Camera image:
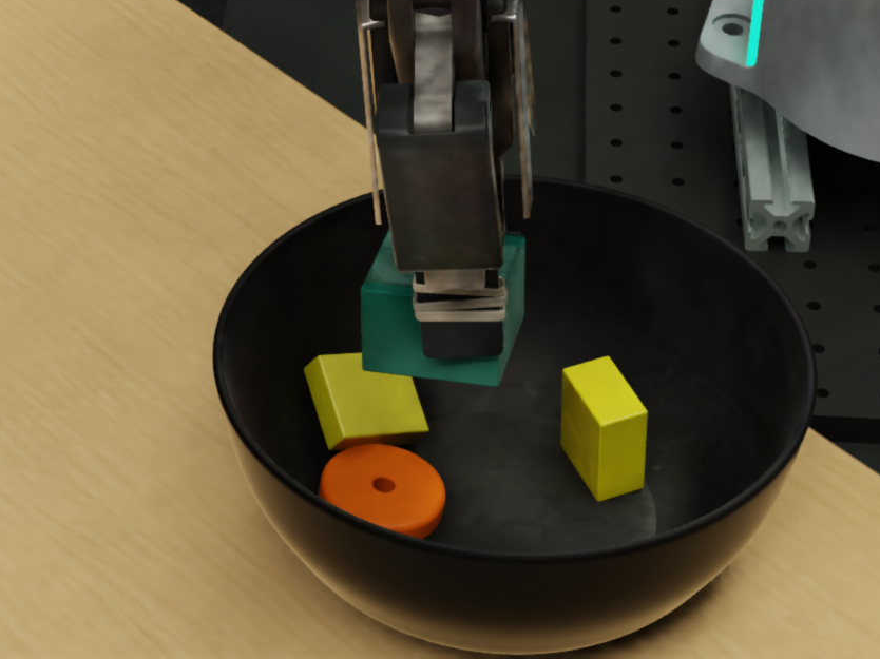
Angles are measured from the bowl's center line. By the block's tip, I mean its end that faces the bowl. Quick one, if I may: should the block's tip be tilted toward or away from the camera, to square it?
Away

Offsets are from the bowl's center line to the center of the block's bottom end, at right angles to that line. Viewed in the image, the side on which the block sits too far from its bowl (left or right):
Left

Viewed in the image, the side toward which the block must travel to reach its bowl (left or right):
Right

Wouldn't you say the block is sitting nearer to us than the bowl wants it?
Yes

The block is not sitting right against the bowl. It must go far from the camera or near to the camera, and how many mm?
Far from the camera, by 10 mm.

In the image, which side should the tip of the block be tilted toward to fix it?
Left

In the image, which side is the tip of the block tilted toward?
Right
